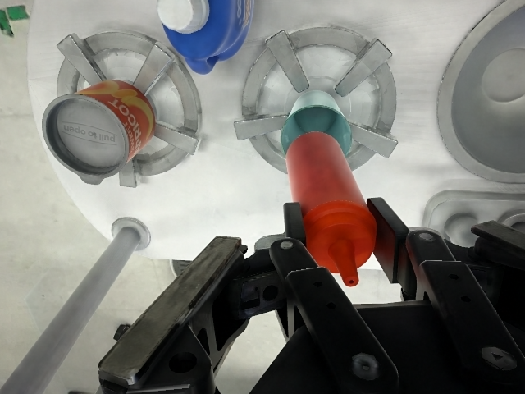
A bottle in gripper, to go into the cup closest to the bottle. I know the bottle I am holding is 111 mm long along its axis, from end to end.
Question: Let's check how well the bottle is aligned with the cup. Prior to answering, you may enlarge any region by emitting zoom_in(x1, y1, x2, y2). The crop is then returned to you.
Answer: zoom_in(220, 20, 480, 280)
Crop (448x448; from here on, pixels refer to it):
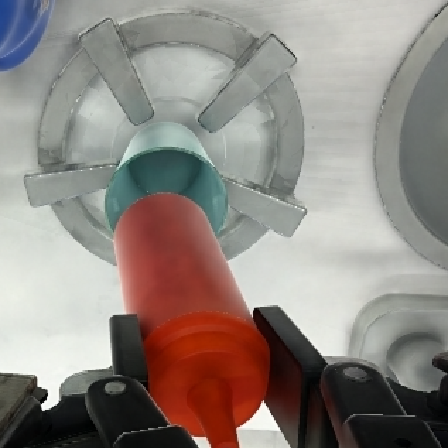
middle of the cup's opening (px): x=165, y=207
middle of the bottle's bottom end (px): x=161, y=237
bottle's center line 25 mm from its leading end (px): x=170, y=268
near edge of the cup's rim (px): x=163, y=149
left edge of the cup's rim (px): x=106, y=210
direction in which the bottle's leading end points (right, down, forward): [-0.01, -0.50, 0.86]
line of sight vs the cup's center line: 20°
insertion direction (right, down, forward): [0.11, -0.48, 0.87]
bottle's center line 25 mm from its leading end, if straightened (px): x=162, y=266
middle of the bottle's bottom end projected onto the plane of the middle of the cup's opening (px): x=160, y=209

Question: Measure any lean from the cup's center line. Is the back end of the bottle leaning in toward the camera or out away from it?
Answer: away

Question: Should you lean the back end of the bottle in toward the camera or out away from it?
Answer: toward

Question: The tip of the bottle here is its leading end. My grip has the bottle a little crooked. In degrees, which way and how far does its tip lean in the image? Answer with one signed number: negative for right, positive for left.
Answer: 6°
